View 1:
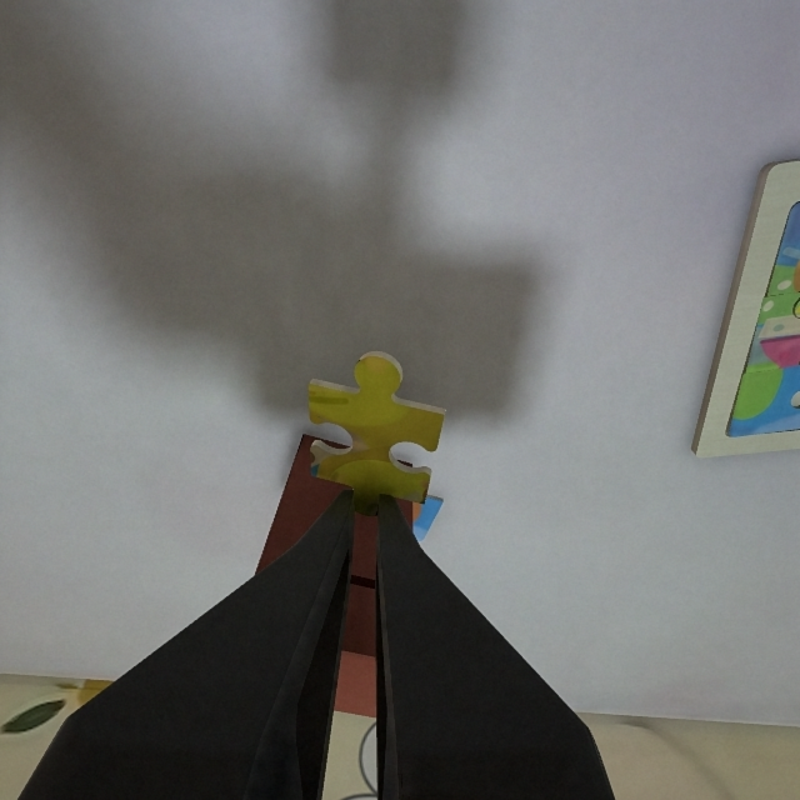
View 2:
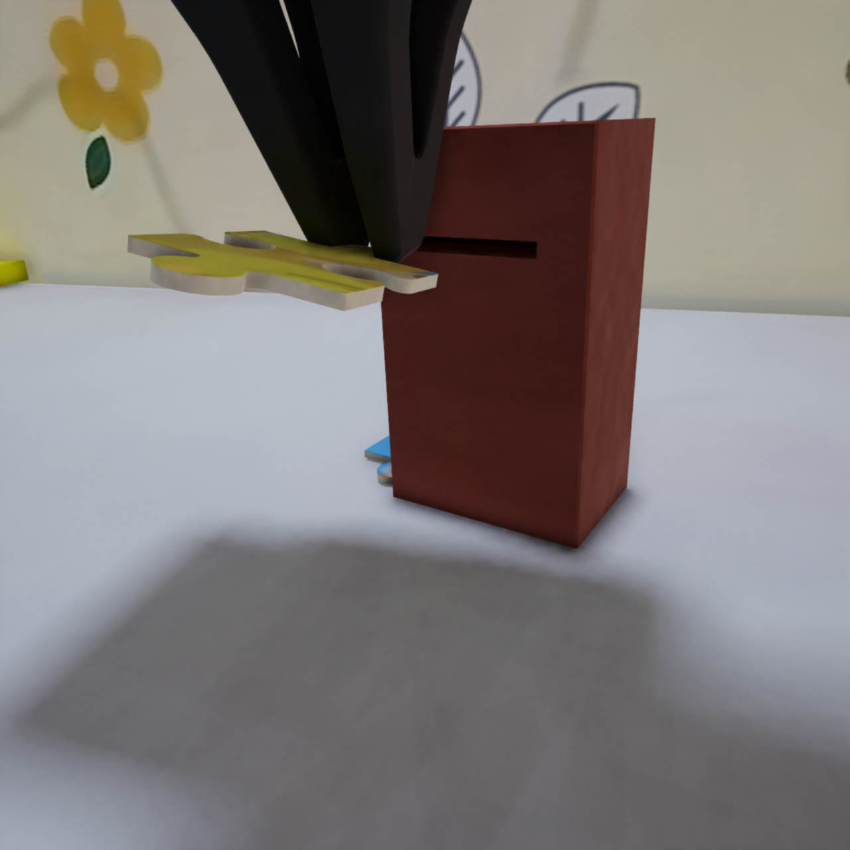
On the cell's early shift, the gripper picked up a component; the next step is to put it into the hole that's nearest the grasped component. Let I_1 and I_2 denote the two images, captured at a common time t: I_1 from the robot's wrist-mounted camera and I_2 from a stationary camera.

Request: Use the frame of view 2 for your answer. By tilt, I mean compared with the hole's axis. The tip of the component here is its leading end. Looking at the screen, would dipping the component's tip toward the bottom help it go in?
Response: No

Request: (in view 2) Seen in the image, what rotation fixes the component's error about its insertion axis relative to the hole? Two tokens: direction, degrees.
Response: anticlockwise 10

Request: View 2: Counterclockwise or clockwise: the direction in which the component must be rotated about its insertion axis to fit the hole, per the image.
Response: counterclockwise

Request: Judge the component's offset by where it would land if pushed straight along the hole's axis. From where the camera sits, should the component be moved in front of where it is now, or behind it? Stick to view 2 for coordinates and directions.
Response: behind

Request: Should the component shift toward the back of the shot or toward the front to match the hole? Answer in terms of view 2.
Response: Toward the back

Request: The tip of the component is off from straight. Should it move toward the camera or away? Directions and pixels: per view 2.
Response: toward

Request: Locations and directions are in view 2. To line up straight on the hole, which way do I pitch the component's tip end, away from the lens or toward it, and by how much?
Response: Toward the lens, 14°

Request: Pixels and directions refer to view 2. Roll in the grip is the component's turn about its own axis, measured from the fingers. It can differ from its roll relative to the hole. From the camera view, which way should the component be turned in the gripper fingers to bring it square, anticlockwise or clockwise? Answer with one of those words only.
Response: anticlockwise

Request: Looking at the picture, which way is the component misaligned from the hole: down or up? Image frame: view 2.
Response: Up

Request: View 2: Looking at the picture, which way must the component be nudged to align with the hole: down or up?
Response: Down

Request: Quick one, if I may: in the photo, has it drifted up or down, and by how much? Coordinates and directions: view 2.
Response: Up, 3.0 mm
